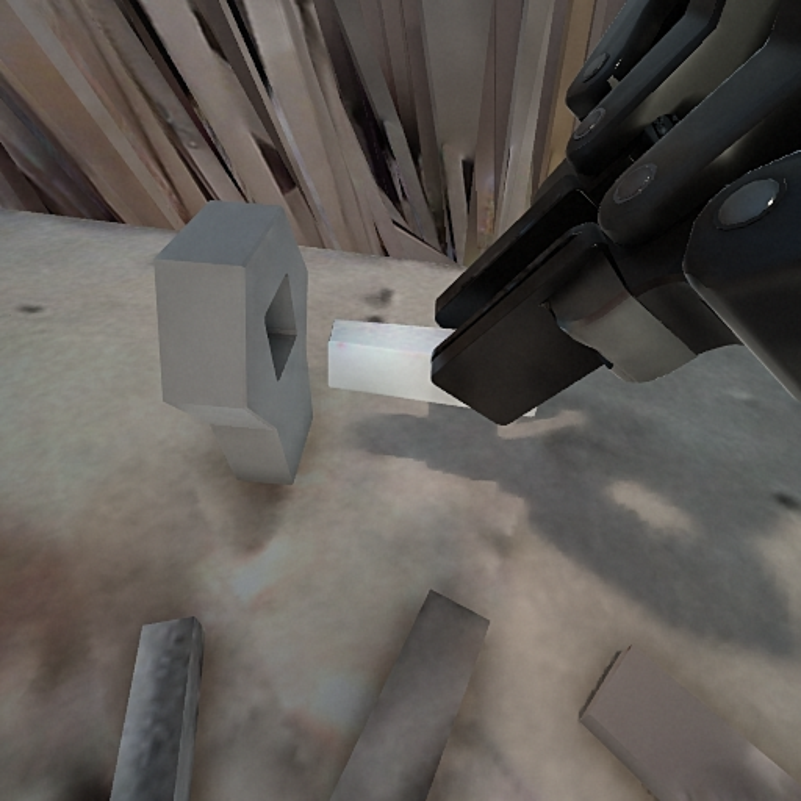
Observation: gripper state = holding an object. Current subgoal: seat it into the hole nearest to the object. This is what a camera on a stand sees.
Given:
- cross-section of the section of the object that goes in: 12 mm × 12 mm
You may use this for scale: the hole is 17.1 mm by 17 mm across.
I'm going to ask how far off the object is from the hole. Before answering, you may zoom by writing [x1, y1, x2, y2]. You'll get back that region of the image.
[230, 190, 510, 470]
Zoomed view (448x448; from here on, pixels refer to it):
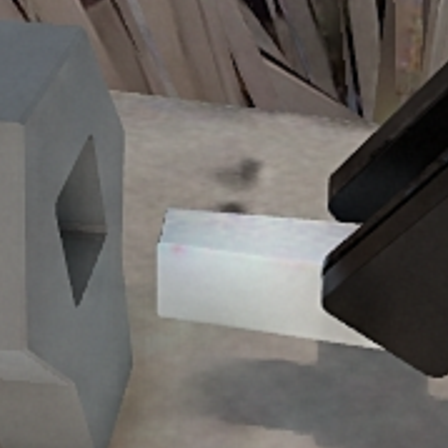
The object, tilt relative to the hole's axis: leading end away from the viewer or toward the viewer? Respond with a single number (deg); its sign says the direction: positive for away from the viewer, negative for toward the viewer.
-2
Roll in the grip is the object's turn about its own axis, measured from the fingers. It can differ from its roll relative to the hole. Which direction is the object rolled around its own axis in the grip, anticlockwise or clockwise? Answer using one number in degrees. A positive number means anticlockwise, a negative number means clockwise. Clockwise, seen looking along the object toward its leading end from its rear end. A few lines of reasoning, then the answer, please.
Across its leading end, its midline runs from (158, 221) to (158, 298)
Square in the fingers, that would run from (156, 226) to (160, 293)
So it's rolled about 11° clockwise
So: -11
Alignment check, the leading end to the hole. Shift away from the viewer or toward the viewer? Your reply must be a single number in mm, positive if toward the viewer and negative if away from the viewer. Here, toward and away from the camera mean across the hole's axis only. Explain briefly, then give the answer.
Leading end at (158, 261), hole at (84, 221)
Gap along the axis ≈ 9.5 mm
Pushed straight in, it lands at (90, 255)
Its miss has a component of 8.1 px away from the viewer
Scale that way ≈ 2.19 px/mm
Offset = 8.1 / 2.19 = 3.7 mm
So: +3.7
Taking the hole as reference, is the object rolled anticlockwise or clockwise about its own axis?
clockwise
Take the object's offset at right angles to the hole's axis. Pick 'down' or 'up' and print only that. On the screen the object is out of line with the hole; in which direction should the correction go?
up
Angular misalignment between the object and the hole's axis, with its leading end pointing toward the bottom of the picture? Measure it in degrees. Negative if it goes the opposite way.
-1
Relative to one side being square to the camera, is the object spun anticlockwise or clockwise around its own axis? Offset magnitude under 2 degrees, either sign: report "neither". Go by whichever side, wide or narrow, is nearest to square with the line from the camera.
anticlockwise
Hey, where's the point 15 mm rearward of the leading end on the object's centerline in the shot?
(267, 273)
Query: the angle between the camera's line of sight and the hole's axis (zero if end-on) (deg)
73 degrees
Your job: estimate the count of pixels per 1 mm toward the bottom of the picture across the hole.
7.6
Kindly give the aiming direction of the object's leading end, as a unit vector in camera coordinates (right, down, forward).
[-0.99, -0.11, 0.00]
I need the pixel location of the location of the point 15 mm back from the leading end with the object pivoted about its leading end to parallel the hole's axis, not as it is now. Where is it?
(267, 270)
